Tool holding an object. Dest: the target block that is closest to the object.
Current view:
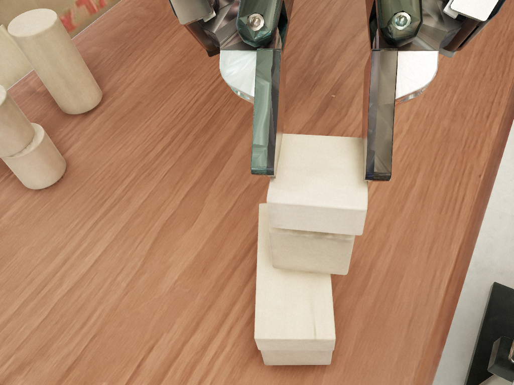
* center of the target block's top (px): x=313, y=198
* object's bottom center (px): x=318, y=196
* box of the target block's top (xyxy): [266, 163, 357, 238]
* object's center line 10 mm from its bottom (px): x=319, y=177
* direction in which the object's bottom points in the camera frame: [0.09, 0.61, 0.79]
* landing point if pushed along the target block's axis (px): x=318, y=206

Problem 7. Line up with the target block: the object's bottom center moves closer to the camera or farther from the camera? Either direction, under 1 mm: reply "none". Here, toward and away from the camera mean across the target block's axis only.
farther

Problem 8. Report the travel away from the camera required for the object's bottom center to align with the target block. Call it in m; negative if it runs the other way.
0.004

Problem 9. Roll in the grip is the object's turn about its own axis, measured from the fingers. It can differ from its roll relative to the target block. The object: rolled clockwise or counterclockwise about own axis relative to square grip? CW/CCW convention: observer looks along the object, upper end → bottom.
clockwise
